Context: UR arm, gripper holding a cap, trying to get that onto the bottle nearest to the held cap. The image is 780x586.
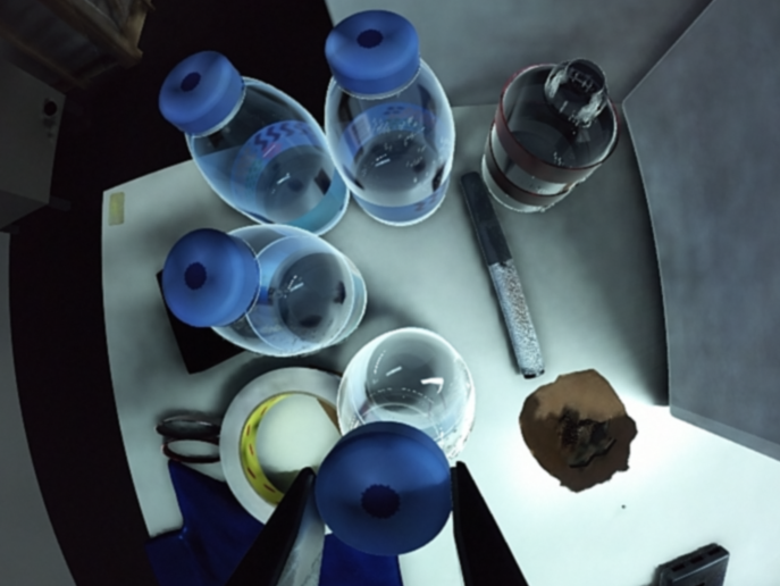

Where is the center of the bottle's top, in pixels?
[397, 438]
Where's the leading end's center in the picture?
[387, 480]
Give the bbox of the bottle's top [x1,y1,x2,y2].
[348, 389, 446, 483]
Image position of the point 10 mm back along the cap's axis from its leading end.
[382, 497]
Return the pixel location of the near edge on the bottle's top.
[409, 389]
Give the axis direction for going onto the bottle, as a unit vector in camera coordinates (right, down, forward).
[0.06, 0.00, 1.00]
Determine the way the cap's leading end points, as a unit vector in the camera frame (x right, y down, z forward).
[0.08, 0.00, 1.00]
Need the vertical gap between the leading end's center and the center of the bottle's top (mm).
30 mm
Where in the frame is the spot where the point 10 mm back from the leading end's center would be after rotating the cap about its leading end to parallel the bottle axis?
[383, 497]
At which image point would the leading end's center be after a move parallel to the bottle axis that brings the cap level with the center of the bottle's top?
[397, 443]
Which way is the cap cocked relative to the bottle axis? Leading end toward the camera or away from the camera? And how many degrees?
0 degrees
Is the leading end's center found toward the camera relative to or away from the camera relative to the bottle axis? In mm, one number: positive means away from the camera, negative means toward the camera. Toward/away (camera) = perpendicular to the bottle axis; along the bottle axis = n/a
2
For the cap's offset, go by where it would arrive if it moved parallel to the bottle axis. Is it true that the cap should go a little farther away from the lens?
No
